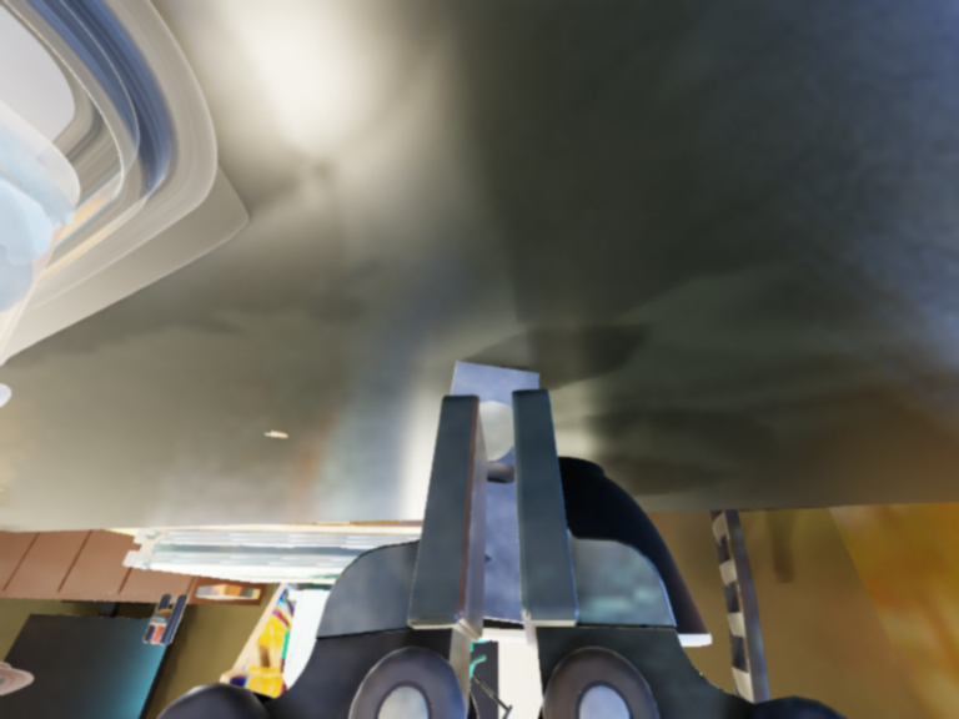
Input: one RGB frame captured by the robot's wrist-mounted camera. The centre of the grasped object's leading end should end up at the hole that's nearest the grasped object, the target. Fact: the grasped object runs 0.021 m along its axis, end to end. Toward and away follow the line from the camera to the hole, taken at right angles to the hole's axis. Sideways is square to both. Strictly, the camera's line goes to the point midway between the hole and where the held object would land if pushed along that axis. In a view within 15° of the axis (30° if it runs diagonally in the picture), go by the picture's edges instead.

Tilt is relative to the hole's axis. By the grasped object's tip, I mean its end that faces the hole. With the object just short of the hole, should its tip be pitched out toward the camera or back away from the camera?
Back away from the camera
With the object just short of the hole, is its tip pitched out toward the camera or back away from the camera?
Out toward the camera
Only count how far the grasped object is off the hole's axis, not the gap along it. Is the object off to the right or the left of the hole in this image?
The left
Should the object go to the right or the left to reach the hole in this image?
The right
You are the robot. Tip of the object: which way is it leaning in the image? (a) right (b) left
a
